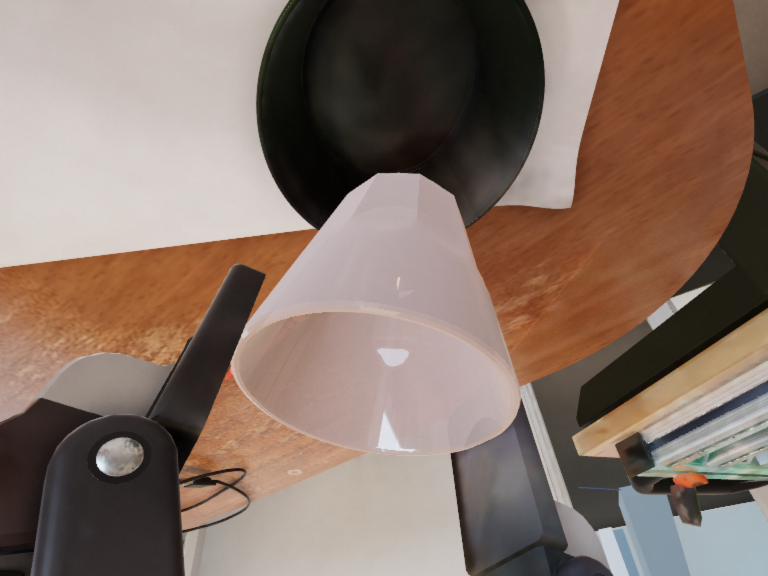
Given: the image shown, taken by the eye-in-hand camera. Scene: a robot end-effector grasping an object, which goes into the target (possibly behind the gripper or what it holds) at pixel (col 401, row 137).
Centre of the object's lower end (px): (402, 222)
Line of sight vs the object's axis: 39°
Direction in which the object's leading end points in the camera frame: [0.14, -0.73, 0.67]
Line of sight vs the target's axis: 30°
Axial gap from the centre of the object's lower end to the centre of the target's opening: 17.2 mm
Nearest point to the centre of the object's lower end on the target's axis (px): (409, 171)
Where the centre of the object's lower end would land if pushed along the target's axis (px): (395, 187)
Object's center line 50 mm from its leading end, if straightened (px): (429, 371)
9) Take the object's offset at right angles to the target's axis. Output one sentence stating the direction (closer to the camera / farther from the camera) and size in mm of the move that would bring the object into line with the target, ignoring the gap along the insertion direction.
Move it 16.7 mm closer to the camera.
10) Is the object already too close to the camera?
No
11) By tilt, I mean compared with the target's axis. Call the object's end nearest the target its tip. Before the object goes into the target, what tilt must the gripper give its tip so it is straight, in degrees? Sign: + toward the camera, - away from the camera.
+3°
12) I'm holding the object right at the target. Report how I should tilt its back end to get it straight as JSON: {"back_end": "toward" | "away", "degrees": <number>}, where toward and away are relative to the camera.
{"back_end": "away", "degrees": 3}
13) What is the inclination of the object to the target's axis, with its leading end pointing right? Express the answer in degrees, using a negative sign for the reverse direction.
+13
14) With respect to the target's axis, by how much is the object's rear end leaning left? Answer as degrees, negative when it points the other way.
+13
